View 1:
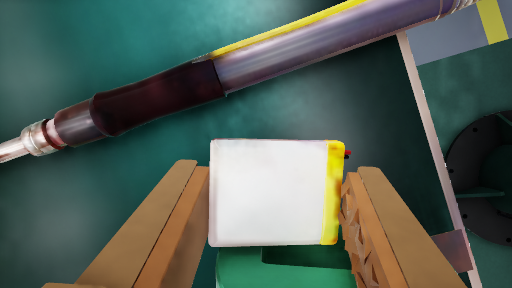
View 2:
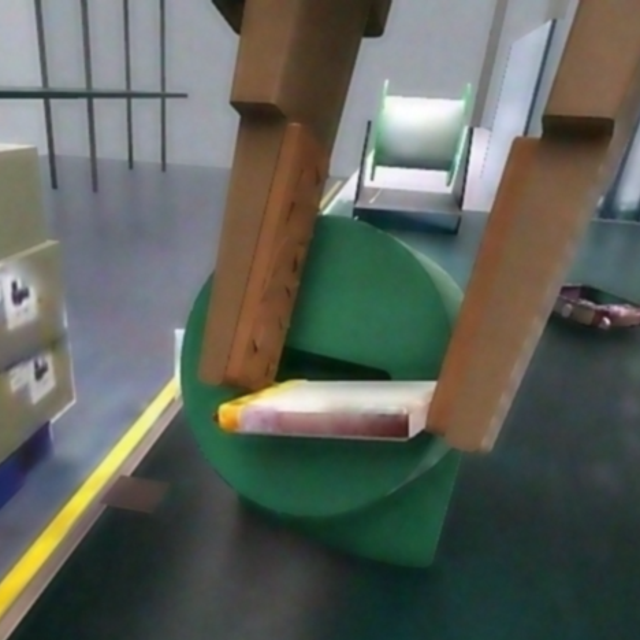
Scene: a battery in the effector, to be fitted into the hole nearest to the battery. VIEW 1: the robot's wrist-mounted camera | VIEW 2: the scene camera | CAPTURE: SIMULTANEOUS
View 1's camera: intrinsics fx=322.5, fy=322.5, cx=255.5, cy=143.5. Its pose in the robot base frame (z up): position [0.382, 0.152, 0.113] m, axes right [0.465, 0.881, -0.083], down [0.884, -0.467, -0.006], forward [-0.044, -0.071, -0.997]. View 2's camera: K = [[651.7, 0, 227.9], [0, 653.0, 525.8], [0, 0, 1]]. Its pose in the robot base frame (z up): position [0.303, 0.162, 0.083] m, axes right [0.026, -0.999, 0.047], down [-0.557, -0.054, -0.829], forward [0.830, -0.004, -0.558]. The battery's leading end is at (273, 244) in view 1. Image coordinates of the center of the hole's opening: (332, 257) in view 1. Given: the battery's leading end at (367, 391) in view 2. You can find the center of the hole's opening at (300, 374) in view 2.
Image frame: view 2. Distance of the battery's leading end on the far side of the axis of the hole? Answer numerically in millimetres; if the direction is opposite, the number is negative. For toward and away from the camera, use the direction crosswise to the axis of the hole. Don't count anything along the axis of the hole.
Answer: -11.9

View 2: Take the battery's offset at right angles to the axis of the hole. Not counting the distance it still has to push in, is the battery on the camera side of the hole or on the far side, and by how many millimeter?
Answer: On the camera side, 11.9 mm.

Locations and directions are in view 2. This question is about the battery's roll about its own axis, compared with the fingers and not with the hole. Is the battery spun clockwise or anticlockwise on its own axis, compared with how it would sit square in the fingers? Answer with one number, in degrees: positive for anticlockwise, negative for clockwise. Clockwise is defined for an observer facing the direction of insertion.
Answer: 13

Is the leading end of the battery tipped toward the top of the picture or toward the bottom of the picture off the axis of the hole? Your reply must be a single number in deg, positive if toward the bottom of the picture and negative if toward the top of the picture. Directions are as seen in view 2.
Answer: -12

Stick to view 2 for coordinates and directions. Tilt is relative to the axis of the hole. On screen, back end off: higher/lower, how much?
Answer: Lower, 12°

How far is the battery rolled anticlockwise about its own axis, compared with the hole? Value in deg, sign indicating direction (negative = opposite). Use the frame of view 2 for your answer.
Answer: 13

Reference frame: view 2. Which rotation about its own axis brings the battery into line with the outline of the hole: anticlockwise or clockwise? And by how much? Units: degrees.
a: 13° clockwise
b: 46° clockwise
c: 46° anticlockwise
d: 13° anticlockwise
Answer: a

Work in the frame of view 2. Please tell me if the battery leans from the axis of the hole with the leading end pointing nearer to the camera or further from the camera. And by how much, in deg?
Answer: 3° nearer

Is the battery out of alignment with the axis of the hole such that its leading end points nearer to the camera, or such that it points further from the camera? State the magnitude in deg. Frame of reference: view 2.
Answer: 3° nearer

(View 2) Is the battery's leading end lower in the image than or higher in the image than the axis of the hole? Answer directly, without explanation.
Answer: Lower

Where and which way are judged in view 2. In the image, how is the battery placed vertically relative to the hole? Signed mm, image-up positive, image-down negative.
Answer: -3.4 mm
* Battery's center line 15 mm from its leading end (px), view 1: (276, 173)
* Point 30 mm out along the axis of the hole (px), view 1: (345, 116)
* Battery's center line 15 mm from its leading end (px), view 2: (328, 418)
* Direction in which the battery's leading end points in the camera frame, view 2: [0.52, -0.40, 0.76]
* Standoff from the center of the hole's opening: 2.4 mm
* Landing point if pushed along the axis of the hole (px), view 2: (371, 391)
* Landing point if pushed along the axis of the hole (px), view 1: (273, 253)
